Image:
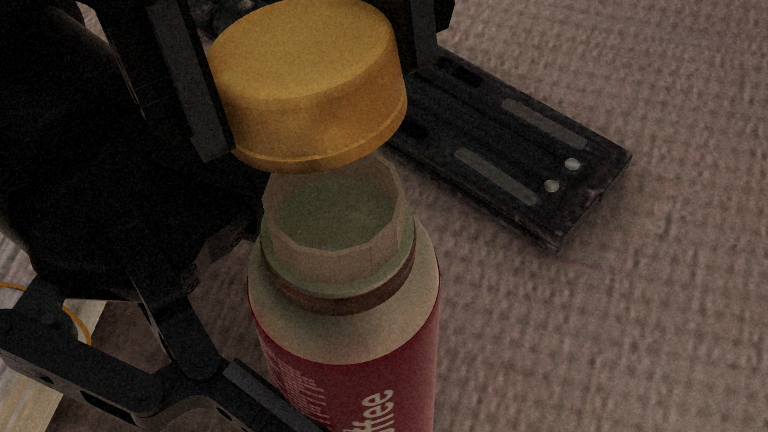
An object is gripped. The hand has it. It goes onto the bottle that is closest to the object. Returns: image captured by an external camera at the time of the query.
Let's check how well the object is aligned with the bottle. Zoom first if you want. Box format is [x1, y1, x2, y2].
[120, 0, 530, 410]
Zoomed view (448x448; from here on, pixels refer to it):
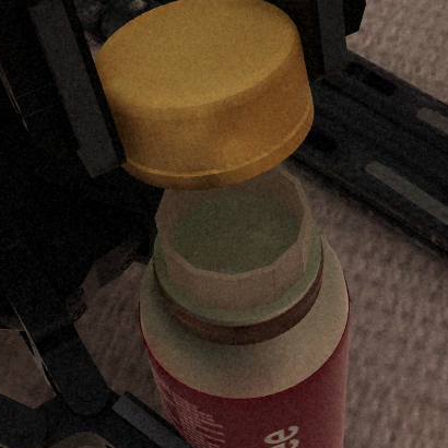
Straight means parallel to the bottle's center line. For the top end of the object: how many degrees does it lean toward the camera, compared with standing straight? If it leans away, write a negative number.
-14°
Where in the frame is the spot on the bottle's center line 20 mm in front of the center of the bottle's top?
(226, 157)
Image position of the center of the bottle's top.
(233, 214)
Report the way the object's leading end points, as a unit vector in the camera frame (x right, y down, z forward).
[0.15, 0.72, 0.68]
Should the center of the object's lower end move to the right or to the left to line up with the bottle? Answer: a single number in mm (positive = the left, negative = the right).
-2
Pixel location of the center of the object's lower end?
(213, 124)
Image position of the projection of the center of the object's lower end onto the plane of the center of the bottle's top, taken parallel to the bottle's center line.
(223, 204)
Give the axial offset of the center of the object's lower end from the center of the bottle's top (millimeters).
27
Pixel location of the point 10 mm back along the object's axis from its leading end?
(202, 82)
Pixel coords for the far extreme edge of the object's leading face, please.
(209, 69)
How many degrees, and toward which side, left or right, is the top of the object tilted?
6 degrees, left
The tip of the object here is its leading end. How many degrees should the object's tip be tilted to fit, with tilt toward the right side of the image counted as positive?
-6°
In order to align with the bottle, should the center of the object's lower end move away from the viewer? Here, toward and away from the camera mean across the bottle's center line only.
No
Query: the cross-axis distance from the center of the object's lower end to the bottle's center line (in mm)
3
